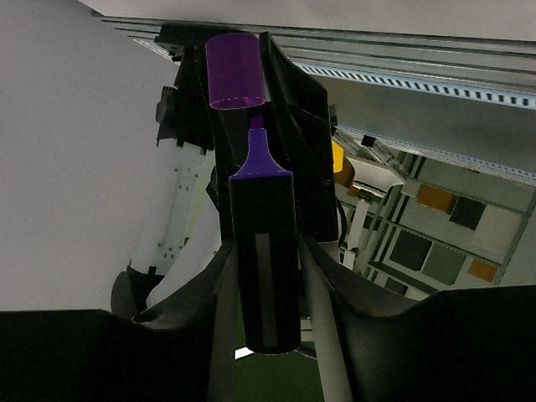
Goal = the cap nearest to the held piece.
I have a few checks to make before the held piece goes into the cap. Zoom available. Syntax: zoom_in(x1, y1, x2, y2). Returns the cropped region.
zoom_in(170, 60, 320, 210)
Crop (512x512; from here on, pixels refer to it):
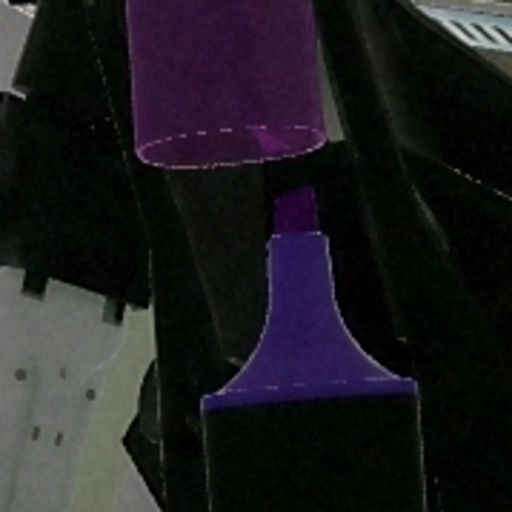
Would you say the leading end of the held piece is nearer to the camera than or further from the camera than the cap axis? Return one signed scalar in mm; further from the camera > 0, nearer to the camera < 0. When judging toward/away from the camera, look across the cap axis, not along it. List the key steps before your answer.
Leading end at [294, 186], cap at [231, 147]
Gap along the axis ≈ 11.0 mm
Pushed straight in, it lands at [287, 101]
Its miss has a component of 42.1 px nearer to the camera
Scale that way ≈ 2.45 px/mm
Offset = 42.1 / 2.45 = 17.2 mm
=> -17.2
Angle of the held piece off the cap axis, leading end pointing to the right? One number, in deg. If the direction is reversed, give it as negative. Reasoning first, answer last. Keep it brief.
Leading end at [294, 186]
30 mm back along its center line: [312, 422]
If it were straight, that would be at [314, 421]
The difference has a component of 2.8 px to the left
At about 7.9 px/mm, that's 2.8 / 7.9 = 0.4 mm
Its rear end leans asin(0.4 / 30) = 1° that way, so its leading end points to the right
=> 1
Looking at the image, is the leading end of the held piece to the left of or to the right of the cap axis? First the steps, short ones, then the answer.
Leading end at [294, 186], cap at [231, 147]
Gap along the axis ≈ 11.0 mm
Pushed straight in, it lands at [287, 101]
Its miss has a component of 58.9 px to the right
Scale that way ≈ 7.45 px/mm
Offset = 58.9 / 7.45 = 7.9 mm
=> right
